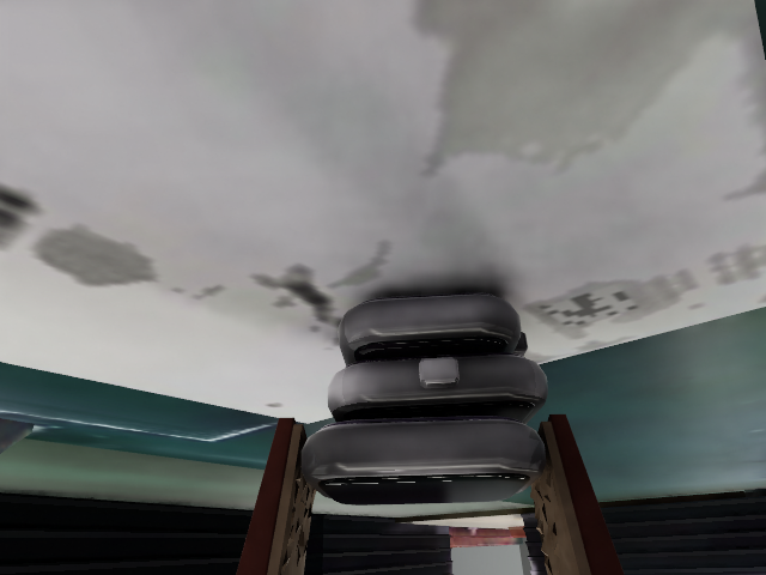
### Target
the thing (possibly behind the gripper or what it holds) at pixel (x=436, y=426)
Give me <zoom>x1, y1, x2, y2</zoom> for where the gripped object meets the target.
<zoom>250, 170, 630, 550</zoom>
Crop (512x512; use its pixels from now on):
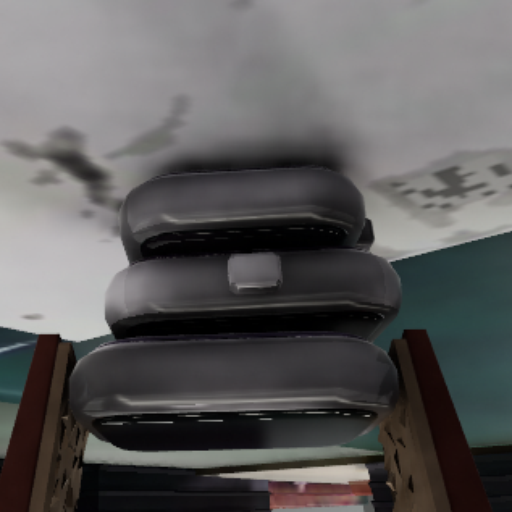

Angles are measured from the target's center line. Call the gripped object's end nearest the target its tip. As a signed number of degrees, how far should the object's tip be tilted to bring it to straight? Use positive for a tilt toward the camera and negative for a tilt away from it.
+2°

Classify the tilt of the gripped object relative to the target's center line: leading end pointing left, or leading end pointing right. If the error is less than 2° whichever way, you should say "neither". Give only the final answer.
neither

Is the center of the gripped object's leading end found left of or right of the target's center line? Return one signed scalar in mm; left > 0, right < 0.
4.0

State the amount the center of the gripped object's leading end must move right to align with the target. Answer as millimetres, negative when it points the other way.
4.0

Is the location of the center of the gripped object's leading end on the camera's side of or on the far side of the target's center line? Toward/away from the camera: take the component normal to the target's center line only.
Camera's side

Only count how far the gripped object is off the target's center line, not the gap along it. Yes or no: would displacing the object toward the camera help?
No

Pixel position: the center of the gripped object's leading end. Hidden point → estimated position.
[228, 351]

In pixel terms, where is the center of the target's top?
[251, 346]

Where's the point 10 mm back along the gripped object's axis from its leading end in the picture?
[232, 411]

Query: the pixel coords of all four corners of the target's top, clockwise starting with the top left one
[118, 327], [395, 314], [354, 360], [140, 370]

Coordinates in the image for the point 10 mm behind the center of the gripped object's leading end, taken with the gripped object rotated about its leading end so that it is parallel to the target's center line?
[233, 411]

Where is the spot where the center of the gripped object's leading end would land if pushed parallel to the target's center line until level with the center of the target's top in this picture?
[228, 341]
